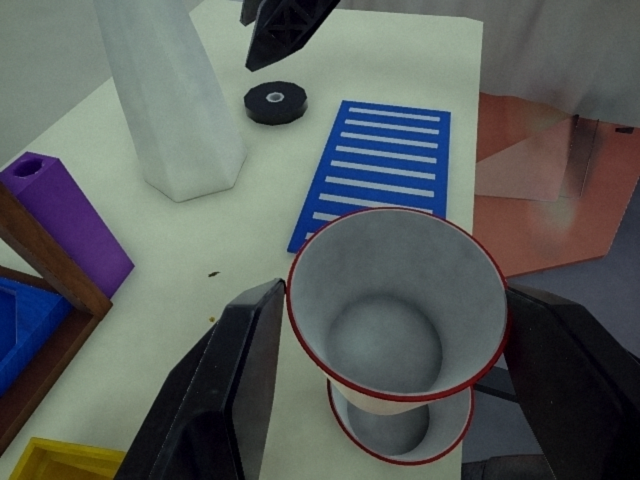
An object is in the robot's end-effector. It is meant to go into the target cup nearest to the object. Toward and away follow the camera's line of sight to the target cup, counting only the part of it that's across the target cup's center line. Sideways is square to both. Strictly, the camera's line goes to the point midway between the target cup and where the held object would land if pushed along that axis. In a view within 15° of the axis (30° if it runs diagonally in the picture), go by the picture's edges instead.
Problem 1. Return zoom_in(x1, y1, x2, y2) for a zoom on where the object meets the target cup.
zoom_in(280, 170, 570, 460)
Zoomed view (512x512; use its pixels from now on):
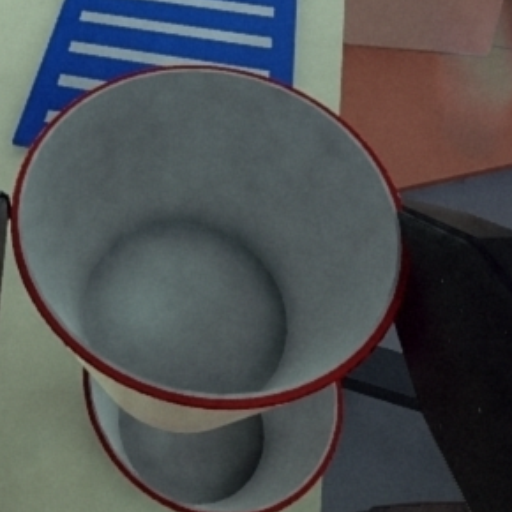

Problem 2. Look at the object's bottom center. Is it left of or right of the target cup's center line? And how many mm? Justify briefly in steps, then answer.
Bottom at (178, 337), target cup at (210, 374)
Gap along the axis ≈ 13.9 mm
Pushed straight in, it lands at (171, 362)
Its miss has a component of 41.0 px left
Scale that way ≈ 4.92 px/mm
Offset = 41.0 / 4.92 = 8.3 mm
Final answer: 8.3 mm left

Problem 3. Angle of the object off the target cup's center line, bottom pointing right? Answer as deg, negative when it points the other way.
1

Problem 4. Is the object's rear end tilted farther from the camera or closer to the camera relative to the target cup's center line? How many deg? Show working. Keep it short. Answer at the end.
If it were straight, the object would be seen about 22° from end-on
It's seen about 21° from end-on
Its rear end leans 22 - 21 = 1° closer to the camera, so its bottom points farther from the camera
Final answer: 1° closer

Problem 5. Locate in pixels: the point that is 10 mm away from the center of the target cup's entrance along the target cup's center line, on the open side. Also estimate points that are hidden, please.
(217, 358)

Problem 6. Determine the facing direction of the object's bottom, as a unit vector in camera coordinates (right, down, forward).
[0.06, 0.62, 0.78]

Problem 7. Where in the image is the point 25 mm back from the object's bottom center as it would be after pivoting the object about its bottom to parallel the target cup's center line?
(193, 281)

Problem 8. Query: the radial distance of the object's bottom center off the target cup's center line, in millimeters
8.4
